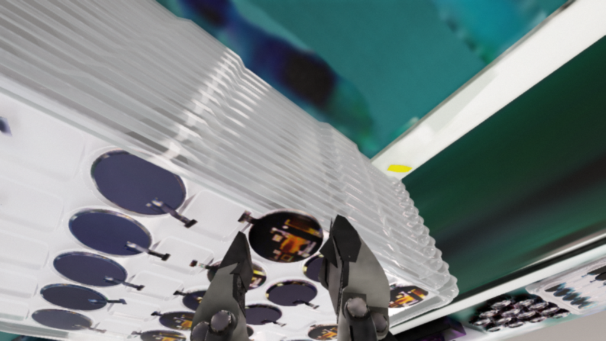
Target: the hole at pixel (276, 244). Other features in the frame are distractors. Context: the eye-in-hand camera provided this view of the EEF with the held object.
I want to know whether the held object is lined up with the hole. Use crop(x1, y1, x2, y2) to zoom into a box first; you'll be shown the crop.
crop(230, 120, 410, 300)
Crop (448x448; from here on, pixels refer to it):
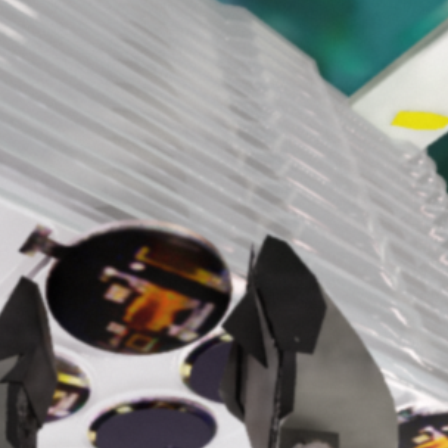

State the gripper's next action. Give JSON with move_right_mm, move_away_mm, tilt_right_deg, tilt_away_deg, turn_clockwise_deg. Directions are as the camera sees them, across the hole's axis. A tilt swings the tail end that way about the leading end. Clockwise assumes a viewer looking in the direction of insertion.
{"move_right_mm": -6.1, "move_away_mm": 19.0, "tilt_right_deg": 1, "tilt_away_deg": 5, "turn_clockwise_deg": 0}

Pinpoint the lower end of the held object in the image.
(139, 287)

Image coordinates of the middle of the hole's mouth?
(115, 310)

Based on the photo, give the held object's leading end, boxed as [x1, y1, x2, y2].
[46, 217, 231, 346]

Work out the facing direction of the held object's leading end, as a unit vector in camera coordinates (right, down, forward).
[-0.04, -0.55, 0.84]

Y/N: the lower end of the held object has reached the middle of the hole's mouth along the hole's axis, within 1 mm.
No

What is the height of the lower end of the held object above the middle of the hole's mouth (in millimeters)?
6.6 mm

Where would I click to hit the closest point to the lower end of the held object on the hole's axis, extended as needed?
(114, 331)

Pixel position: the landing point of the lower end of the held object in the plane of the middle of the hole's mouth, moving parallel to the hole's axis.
(139, 265)
